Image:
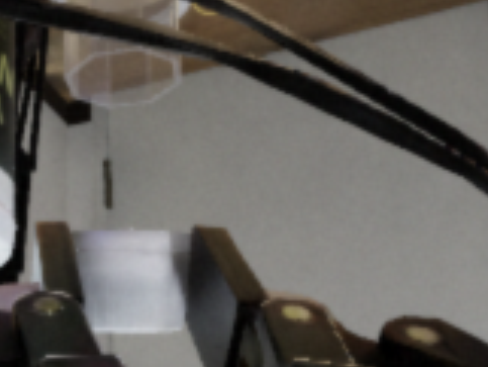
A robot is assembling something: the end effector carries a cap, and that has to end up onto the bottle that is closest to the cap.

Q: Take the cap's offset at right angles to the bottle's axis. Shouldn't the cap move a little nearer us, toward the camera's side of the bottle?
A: Yes
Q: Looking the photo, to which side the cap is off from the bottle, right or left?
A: Left
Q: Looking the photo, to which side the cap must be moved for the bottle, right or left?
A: Right
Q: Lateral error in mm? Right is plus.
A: -1.7 mm
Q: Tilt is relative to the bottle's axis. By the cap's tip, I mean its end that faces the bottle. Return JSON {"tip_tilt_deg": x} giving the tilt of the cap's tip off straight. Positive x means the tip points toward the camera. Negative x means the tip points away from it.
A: {"tip_tilt_deg": 14}
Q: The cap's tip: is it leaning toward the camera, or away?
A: toward
